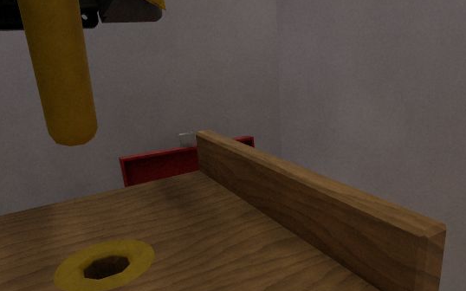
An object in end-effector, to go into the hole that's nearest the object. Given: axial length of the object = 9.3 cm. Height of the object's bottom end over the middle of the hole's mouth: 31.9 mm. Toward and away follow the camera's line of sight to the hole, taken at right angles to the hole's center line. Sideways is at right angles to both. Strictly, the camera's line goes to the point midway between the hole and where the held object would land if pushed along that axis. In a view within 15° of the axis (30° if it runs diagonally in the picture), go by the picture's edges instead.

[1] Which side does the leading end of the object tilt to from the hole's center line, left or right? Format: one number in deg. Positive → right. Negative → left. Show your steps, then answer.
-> Leading end at [74, 138]
20 mm back along its center line: [57, 49]
If it were straight, that would be at [53, 46]
The difference has a component of 3.3 px right
At about 5.38 px/mm, that's 3.3 / 5.38 = 0.6 mm
Its top leans asin(0.6 / 20) = 2° that way, so its leading end points left
Final answer: -2
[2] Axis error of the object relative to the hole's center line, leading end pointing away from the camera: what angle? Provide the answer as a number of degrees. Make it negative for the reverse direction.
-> 15
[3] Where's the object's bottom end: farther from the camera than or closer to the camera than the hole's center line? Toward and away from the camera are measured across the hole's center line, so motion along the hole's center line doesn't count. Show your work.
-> Leading end at [74, 138], hole at [106, 263]
Gap along the axis ≈ 31.9 mm
Pushed straight in, it lands at [102, 259]
Its miss has a component of 5.0 px farther from the camera
Scale that way ≈ 1.9 px/mm
Offset = 5.0 / 1.9 = 2.6 mm
Final answer: Farther
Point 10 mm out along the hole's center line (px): [98, 228]
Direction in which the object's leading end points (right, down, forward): [-0.08, 0.84, 0.53]
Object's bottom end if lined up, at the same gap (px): [78, 140]
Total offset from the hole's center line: 2.7 mm
